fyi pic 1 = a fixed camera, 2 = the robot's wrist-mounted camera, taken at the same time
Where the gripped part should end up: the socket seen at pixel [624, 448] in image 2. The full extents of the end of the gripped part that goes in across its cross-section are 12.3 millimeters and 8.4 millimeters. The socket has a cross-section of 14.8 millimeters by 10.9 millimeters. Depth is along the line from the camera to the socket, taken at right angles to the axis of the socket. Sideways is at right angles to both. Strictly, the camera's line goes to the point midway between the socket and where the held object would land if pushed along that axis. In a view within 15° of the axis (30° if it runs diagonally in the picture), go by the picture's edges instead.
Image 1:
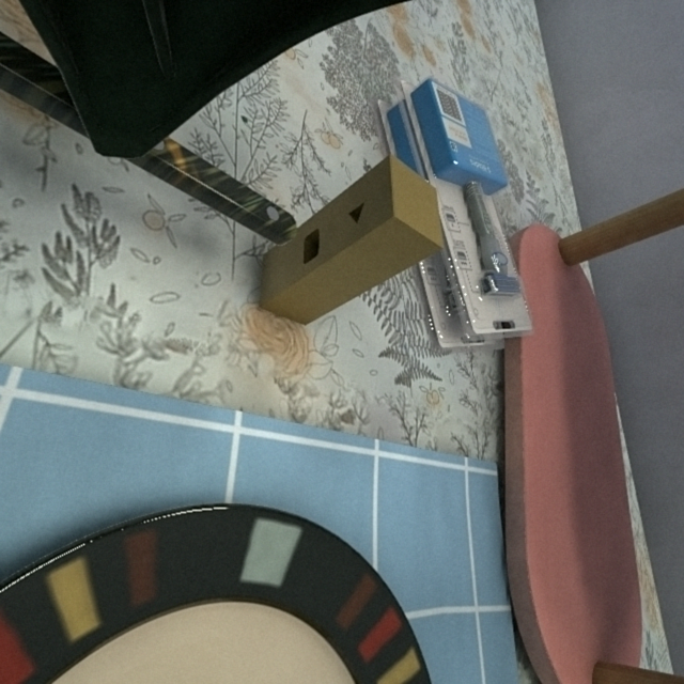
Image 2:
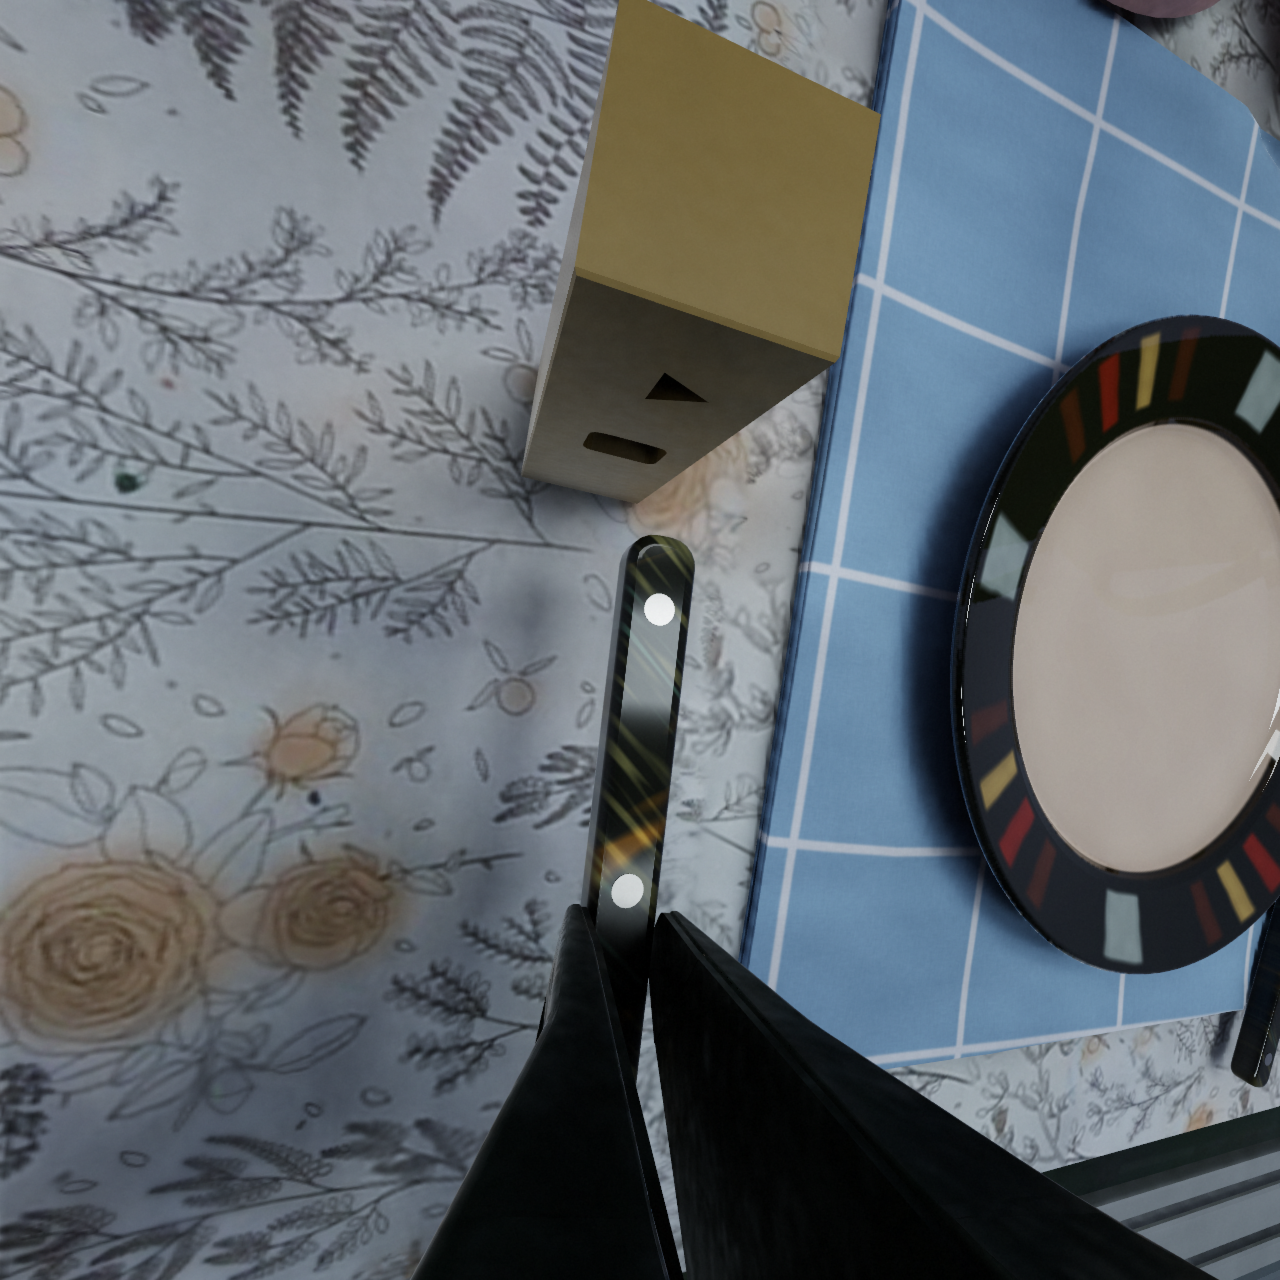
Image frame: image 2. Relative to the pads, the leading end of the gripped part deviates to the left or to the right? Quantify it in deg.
Left, 1°

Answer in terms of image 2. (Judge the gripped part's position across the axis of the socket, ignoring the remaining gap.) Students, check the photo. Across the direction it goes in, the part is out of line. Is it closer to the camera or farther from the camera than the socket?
Closer

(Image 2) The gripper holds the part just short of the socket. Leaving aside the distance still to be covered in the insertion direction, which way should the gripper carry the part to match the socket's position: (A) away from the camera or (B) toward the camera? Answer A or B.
A

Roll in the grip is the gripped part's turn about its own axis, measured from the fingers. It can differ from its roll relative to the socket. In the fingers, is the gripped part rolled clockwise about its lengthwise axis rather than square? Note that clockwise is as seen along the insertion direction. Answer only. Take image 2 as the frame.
Yes

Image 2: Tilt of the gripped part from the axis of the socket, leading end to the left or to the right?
Left

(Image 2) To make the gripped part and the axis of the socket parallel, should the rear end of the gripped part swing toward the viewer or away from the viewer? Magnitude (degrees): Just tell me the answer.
Away, 5°

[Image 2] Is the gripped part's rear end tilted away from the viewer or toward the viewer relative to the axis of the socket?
Toward

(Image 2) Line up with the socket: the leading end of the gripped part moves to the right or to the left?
Left
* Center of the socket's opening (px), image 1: [311, 246]
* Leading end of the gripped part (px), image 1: [291, 233]
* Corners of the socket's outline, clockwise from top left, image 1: [304, 238], [319, 226], [319, 254], [303, 265]
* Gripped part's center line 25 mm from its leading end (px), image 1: [239, 202]
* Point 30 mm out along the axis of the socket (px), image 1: [252, 215]
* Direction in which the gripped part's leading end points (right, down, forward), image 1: [0.67, 0.29, 0.68]
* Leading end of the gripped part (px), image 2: [659, 539]
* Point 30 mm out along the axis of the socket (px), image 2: [597, 606]
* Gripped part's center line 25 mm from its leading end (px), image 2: [643, 680]
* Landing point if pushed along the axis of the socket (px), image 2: [675, 445]
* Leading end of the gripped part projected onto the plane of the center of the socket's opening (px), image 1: [324, 251]

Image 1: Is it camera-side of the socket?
Yes.
